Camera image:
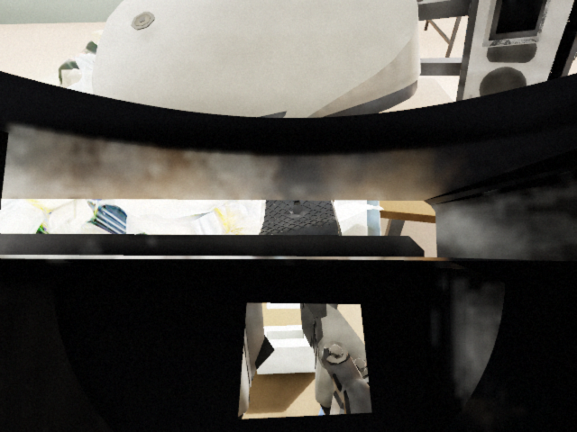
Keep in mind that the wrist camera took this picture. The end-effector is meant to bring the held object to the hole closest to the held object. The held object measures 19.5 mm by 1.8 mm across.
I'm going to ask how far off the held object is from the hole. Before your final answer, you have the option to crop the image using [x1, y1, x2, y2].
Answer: [230, 270, 330, 370]
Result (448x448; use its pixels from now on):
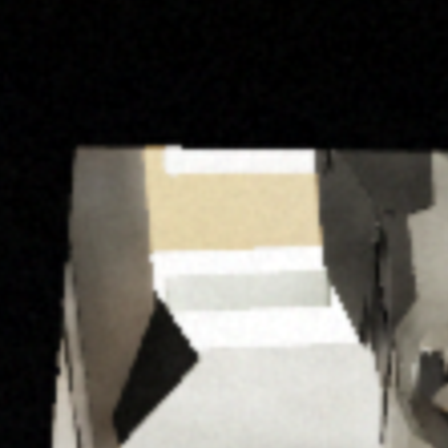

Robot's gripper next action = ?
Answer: Tilt the held object's top 14.2 degrees toward the camera, pivoting on its lower end. Then push it straight in.
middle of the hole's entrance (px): (246, 291)
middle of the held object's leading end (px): (244, 168)
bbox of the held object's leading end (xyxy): [164, 162, 324, 175]
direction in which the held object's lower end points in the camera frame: [0.01, 0.89, 0.46]
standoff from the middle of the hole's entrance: 30.3 mm
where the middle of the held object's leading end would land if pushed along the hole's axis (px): (249, 291)
